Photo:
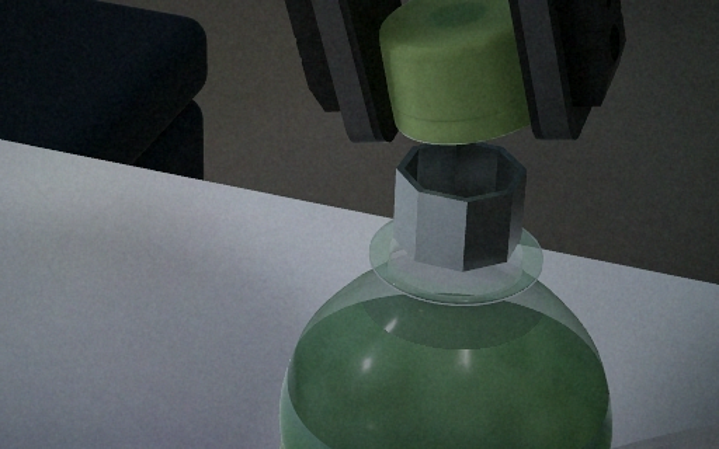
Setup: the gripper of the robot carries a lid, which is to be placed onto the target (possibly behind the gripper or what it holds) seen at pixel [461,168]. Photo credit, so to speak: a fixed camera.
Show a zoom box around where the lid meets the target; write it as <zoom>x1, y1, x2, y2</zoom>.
<zoom>320, 0, 640, 320</zoom>
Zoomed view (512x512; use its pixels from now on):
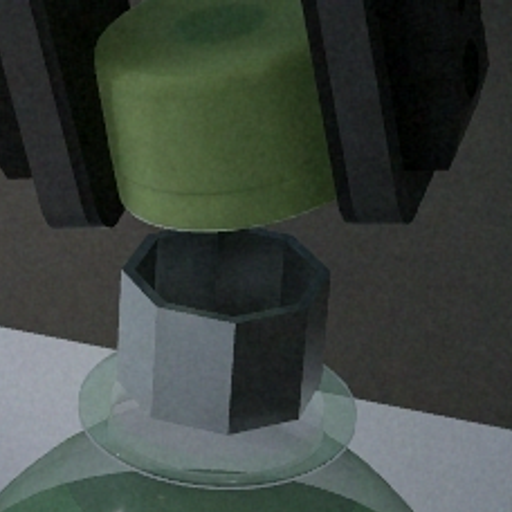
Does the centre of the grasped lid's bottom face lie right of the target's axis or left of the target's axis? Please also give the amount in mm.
right, 1.5 mm
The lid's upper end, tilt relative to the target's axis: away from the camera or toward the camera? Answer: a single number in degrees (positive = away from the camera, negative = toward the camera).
1
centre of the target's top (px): (226, 270)
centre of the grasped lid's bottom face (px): (246, 169)
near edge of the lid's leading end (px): (242, 229)
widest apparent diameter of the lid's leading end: 260 px
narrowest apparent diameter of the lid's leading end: 112 px
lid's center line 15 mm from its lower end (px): (223, 48)
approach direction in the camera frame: [-0.03, 0.86, 0.51]
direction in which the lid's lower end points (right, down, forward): [0.20, 0.86, 0.47]
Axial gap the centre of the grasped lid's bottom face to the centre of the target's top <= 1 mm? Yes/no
no
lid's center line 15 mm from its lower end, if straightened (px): (254, 48)
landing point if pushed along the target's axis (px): (239, 273)
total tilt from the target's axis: 13 deg
